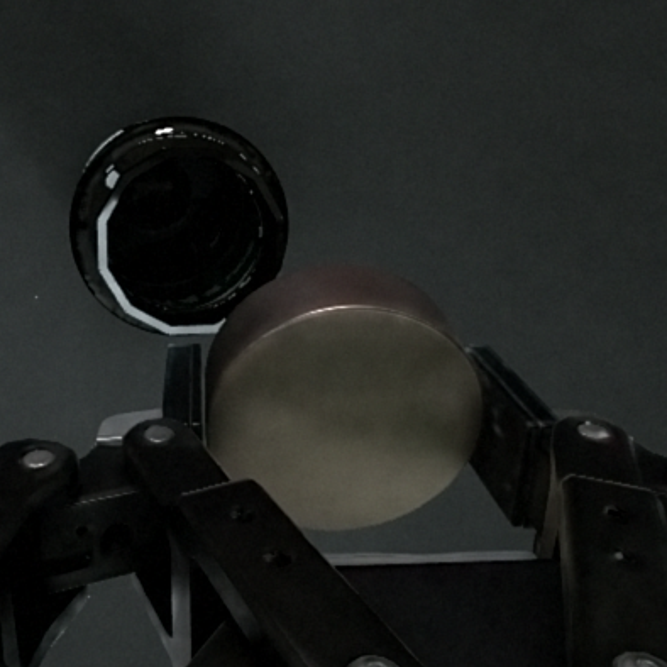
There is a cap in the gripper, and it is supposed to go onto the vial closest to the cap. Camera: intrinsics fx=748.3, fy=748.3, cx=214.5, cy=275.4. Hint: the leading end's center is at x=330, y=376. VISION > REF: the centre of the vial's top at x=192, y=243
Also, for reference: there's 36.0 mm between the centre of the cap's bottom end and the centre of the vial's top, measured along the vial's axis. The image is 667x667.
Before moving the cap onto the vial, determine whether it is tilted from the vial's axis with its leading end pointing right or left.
Right

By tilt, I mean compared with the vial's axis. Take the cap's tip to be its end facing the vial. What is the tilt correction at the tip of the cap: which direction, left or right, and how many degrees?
Left, 7°

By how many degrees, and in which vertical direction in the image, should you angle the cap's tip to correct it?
16° down

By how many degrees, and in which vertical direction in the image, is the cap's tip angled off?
16° up

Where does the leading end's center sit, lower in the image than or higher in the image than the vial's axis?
Lower

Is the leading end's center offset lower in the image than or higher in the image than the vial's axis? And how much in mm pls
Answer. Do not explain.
Lower, 24 mm
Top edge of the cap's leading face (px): x=340, y=263
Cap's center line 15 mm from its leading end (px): x=342, y=419
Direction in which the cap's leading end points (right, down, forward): [-0.02, -0.46, 0.89]
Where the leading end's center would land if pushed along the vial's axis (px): x=289, y=332
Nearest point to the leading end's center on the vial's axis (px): x=213, y=269
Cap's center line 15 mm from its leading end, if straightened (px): x=352, y=400
